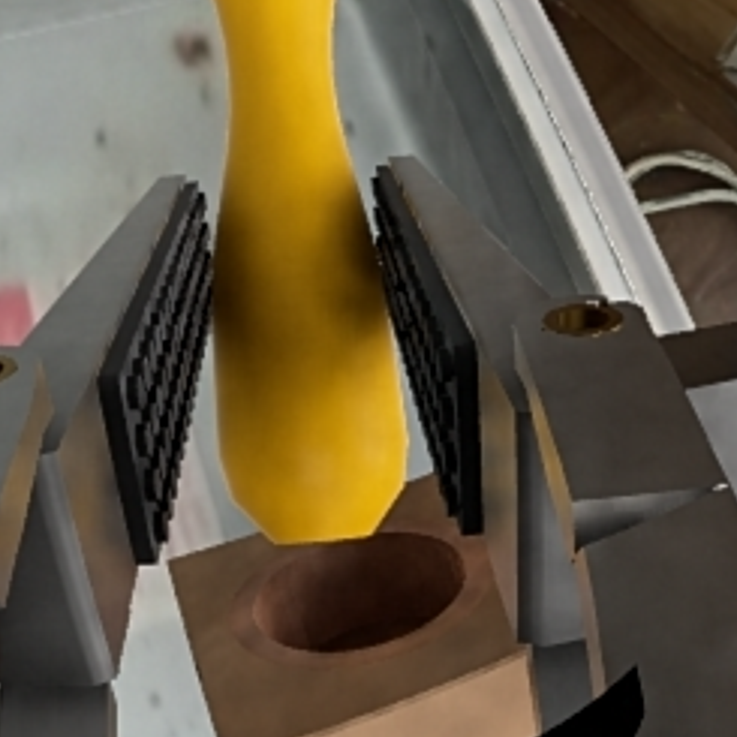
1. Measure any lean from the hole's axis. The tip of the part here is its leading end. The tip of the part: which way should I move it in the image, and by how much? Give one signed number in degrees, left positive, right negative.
-9°
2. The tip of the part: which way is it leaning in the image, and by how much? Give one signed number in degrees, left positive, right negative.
9°
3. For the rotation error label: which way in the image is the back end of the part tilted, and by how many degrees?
Right, 9°
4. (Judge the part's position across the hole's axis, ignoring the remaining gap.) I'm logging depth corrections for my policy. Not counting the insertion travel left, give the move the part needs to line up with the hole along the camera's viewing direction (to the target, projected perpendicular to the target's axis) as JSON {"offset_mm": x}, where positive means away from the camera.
{"offset_mm": 1.8}
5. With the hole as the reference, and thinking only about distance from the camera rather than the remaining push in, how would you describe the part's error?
Closer to the camera than the target
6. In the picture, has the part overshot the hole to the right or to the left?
It has overshot to the left.
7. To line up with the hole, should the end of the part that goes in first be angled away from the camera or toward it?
away
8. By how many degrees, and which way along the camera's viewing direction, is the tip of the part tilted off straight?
27° toward the camera
